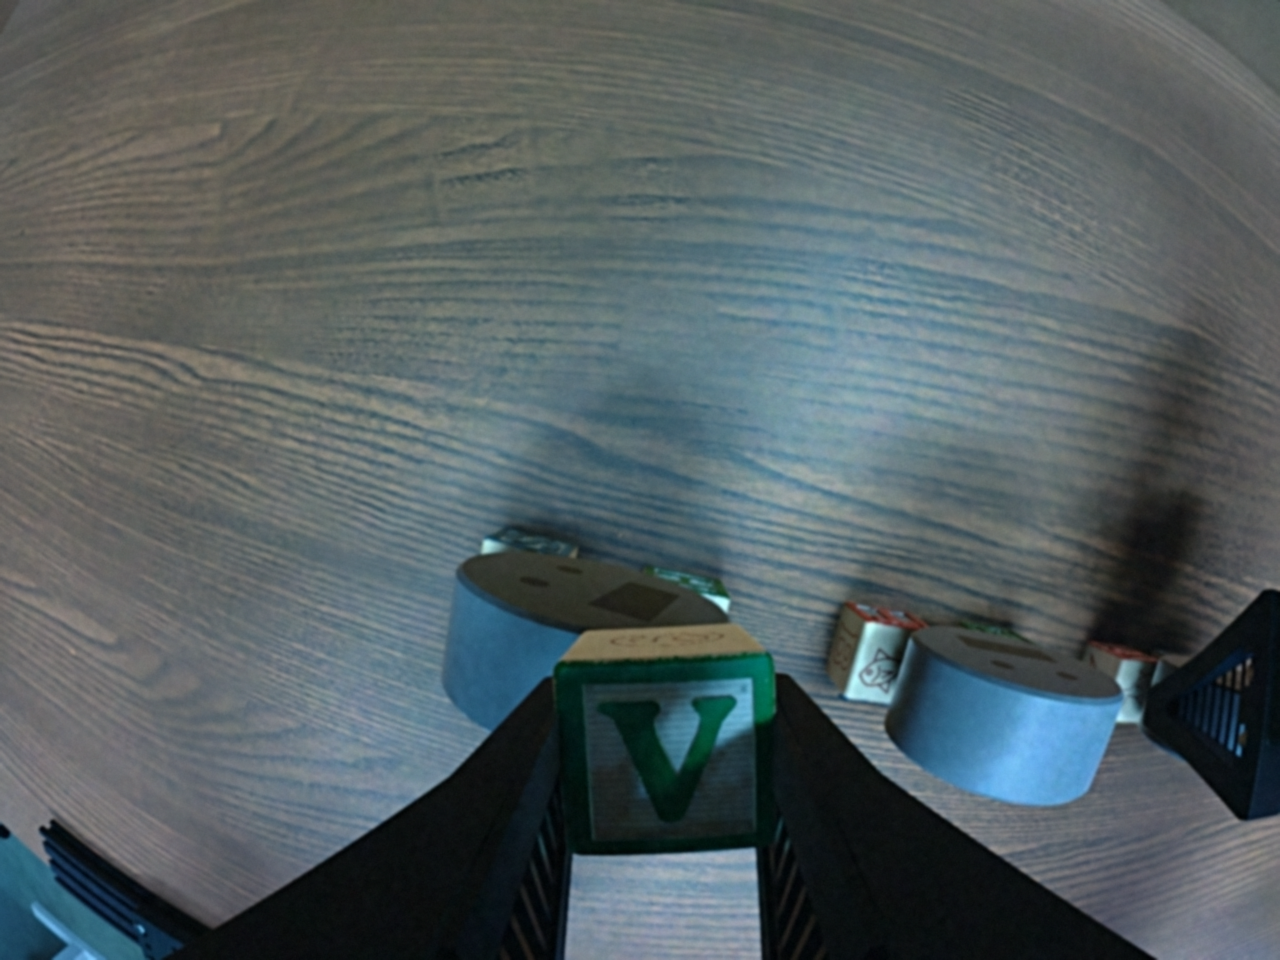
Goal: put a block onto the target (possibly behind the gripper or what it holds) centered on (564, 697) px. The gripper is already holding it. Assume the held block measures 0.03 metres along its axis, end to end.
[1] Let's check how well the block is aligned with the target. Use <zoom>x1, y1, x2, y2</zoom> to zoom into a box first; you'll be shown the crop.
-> <zoom>450, 470, 940, 960</zoom>
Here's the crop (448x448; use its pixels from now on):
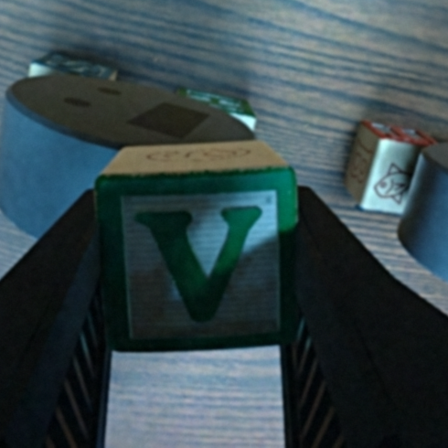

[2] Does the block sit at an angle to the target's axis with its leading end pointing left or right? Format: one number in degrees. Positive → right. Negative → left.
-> 2

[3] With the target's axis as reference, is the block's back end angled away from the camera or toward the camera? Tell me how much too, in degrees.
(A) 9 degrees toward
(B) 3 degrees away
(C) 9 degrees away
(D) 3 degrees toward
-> A

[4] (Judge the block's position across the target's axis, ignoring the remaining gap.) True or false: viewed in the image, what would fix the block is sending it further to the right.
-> False

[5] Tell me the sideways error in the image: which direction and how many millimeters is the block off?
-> Right, 19.7 mm

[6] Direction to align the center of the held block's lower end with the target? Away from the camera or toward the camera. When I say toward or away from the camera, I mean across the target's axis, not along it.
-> Away

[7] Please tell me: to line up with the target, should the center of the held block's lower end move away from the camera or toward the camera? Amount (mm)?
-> 10.9 mm away

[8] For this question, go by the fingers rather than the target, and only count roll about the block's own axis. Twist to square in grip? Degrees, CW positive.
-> +2°

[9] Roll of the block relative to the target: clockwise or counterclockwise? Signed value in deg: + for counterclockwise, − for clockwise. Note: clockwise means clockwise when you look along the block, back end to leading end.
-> 15

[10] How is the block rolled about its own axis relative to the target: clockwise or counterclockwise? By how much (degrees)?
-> 15 degrees counterclockwise
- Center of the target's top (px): [105, 207]
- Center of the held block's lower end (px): [196, 215]
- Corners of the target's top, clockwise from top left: [80, 137], [153, 153], [128, 271], [60, 255]
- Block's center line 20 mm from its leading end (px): [198, 247]
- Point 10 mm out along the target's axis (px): [98, 225]
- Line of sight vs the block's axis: 15 degrees
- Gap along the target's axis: 19.8 mm
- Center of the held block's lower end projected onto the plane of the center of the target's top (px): [195, 181]
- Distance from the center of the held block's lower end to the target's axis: 22.5 mm
